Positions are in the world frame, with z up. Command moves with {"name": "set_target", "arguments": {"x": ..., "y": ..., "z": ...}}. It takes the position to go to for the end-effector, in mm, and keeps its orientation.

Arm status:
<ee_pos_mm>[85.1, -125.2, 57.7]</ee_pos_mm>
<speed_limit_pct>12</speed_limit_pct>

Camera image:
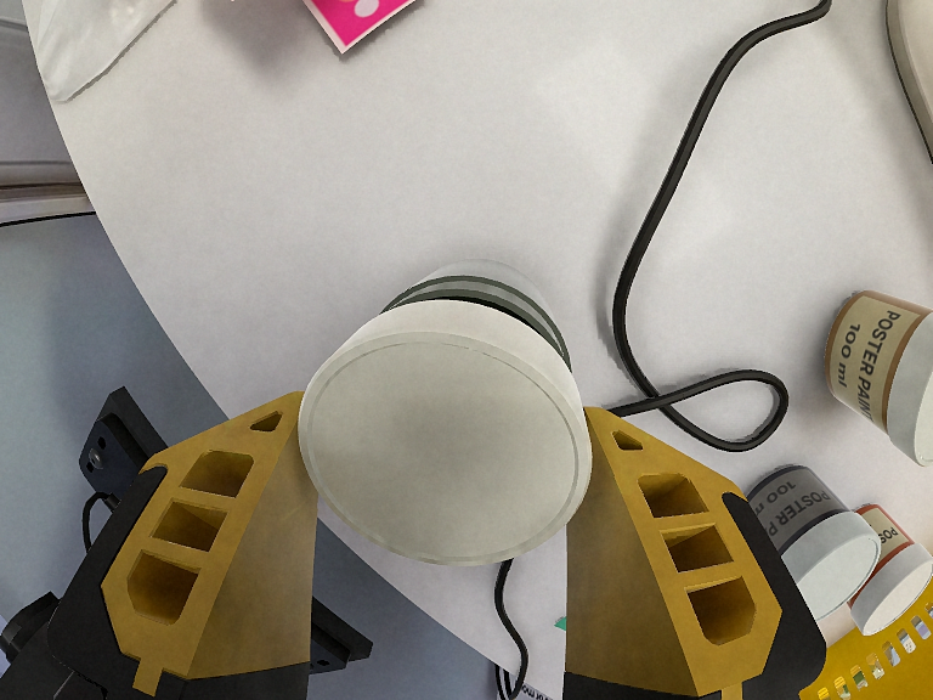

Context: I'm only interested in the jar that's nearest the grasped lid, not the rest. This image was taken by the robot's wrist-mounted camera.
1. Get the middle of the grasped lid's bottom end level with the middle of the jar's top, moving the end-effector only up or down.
{"name": "set_target", "arguments": {"x": 85.1, "y": -125.2, "z": 53.8}}

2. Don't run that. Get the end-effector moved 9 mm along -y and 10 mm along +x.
{"name": "set_target", "arguments": {"x": 95.1, "y": -134.2, "z": 57.7}}
